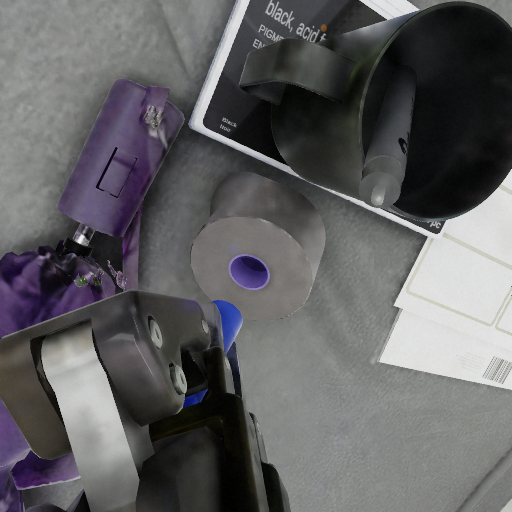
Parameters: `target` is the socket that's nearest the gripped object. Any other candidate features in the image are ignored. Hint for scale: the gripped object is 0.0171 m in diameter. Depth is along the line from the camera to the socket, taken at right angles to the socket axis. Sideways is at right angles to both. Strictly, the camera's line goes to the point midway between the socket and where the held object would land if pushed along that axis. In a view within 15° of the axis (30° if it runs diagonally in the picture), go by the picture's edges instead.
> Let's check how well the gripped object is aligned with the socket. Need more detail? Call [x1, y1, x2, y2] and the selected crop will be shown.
[160, 210, 300, 350]
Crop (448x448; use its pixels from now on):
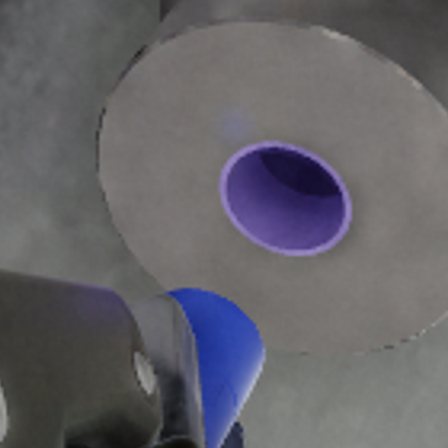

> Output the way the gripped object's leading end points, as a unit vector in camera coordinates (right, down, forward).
[0.29, -0.51, 0.81]

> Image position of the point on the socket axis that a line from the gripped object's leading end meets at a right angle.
x=196, y=369

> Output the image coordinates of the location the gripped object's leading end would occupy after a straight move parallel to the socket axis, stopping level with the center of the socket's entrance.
x=293, y=171

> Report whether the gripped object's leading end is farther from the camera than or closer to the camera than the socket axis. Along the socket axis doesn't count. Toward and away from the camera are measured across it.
Closer

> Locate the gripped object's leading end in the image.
x=204, y=338

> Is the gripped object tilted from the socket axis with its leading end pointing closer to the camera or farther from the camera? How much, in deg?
Farther, 1.2°

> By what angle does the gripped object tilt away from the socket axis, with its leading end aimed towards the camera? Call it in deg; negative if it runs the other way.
-1.2

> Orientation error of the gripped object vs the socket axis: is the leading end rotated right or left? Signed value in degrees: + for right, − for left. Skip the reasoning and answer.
1.2

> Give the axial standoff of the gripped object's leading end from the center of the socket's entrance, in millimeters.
40.4 mm

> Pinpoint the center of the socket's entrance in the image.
x=284, y=200

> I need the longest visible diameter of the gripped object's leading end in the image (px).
128 px

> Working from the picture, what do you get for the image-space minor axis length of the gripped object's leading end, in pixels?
92 px

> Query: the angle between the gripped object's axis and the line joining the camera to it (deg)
44.7°

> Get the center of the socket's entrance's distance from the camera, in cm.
23.0 cm
